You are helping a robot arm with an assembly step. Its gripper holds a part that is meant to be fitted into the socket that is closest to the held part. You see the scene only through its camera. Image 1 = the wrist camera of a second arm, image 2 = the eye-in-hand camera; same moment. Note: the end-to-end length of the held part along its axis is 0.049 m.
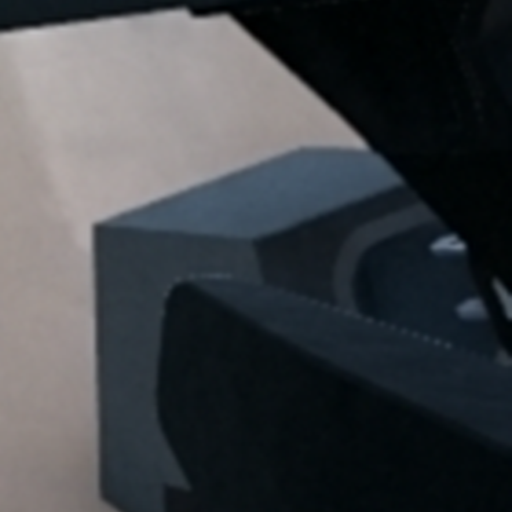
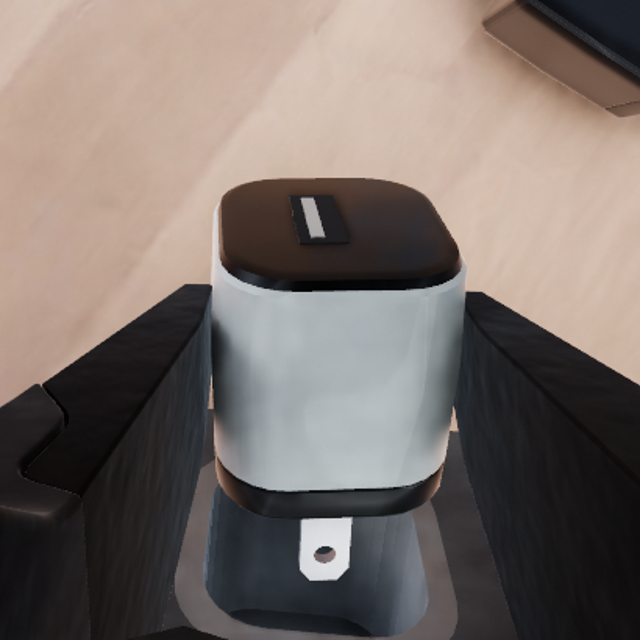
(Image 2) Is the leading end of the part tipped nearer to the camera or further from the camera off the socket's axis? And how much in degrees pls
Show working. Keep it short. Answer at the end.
If it were straight, the part would be seen about 50° from end-on
It's seen about 45° from end-on
Its tail end leans 50 - 45 = 5° nearer to the camera, so its leading end points further from the camera
=> 5° further
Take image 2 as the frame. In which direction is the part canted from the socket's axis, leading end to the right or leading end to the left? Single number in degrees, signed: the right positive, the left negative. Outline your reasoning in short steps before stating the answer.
Leading end at [316, 537]
30 mm back along its center line: [326, 354]
If it were straight, that would be at [341, 346]
The difference has a component of 13.7 px to the left
At about 7.82 px/mm, that's 13.7 / 7.82 = 1.8 mm
Its tail end leans asin(1.8 / 30) = 3° that way, so its leading end points to the right
=> 3
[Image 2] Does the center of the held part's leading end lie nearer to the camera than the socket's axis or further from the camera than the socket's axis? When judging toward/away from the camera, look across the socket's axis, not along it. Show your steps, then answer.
Image 2: leading end at [316, 537], socket at [313, 542]
Image 1: leading end at [451, 277], socket at [427, 311]
Let g be the gap along the axis, d the offset away from image 2's camera, and s the offset to the right in image 2
s ≈ 0.3 mm
In image 2 it looks 0.6 mm out along the axis: 0.76 g + 0.65 d = 0.6
In image 1 it looks -7.0 mm across the axis (down is positive): 0.96 d + 0.29 s = -7.0
Solving: g = 7.1 mm, d = -7.4 mm
=> Nearer
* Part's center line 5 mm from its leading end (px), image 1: [474, 277]
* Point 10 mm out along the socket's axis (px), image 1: [471, 316]
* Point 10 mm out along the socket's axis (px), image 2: [321, 485]
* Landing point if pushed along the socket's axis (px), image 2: [311, 579]
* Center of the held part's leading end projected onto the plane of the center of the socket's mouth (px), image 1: [420, 273]
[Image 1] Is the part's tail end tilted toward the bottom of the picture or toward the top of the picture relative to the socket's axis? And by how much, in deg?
5° up
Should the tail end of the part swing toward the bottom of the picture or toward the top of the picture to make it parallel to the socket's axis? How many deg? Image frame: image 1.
5° down
